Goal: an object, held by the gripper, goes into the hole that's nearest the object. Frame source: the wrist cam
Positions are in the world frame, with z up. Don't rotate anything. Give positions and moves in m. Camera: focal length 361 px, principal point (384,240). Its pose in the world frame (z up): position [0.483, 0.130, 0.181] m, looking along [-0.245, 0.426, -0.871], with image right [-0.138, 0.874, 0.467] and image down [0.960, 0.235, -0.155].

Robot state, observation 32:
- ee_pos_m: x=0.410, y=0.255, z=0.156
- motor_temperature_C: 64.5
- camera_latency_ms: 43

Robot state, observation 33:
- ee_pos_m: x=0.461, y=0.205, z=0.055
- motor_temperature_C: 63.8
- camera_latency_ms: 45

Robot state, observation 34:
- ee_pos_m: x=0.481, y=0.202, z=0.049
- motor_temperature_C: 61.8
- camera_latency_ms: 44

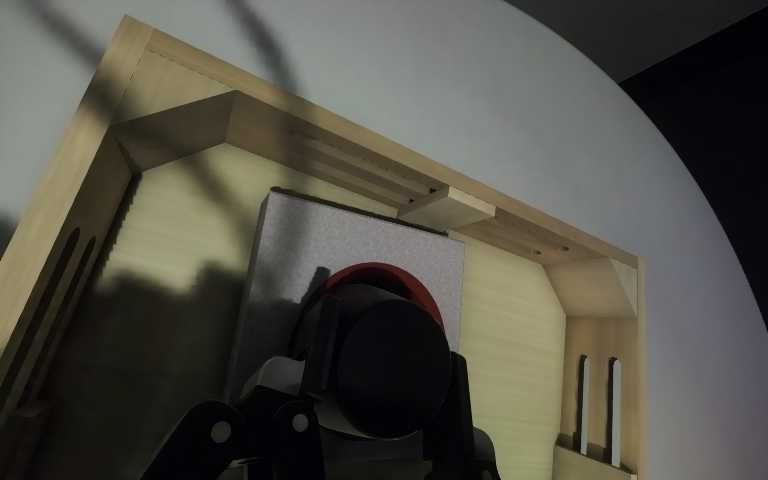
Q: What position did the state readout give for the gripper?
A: x=0.481, y=0.202, z=0.049

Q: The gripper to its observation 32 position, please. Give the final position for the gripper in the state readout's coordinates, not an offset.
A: x=0.410, y=0.255, z=0.156

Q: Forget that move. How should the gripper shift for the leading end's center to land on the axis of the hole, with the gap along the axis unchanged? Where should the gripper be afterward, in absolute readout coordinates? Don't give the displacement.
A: x=0.477, y=0.212, z=0.049

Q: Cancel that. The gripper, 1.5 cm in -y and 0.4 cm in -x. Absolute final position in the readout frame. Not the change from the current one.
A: x=0.477, y=0.187, z=0.049
